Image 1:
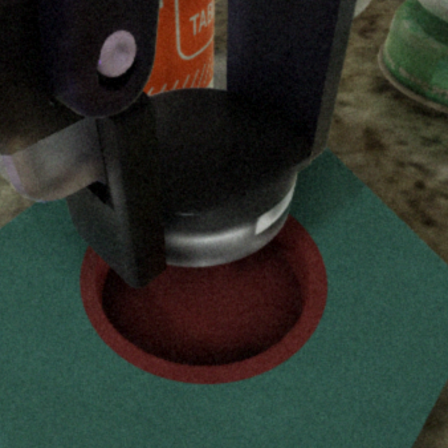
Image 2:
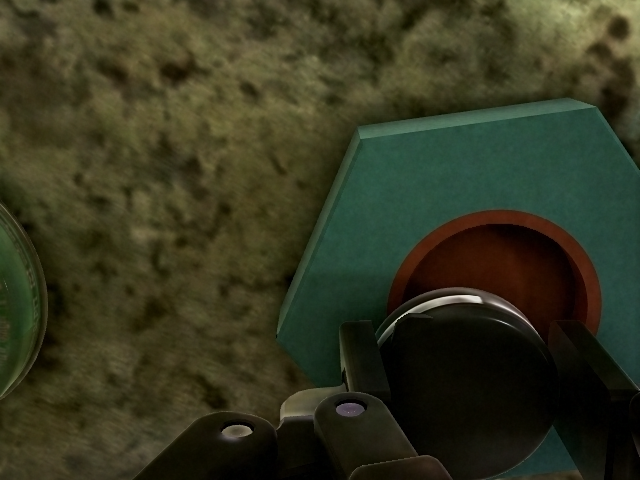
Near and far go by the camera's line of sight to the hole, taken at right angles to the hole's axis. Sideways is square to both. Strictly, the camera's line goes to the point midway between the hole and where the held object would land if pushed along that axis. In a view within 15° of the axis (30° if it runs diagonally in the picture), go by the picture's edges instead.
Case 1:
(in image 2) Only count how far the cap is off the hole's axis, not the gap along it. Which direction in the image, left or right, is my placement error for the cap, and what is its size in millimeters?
Left, 13.5 mm
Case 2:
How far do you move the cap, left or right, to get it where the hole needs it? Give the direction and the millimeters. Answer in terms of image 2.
13.5 mm right
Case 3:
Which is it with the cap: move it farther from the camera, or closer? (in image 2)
Move it closer to the camera, 6.0 mm.
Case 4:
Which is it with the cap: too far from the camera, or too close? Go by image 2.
Too far from the camera, 6.0 mm.
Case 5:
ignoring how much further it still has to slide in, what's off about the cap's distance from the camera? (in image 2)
it's too far
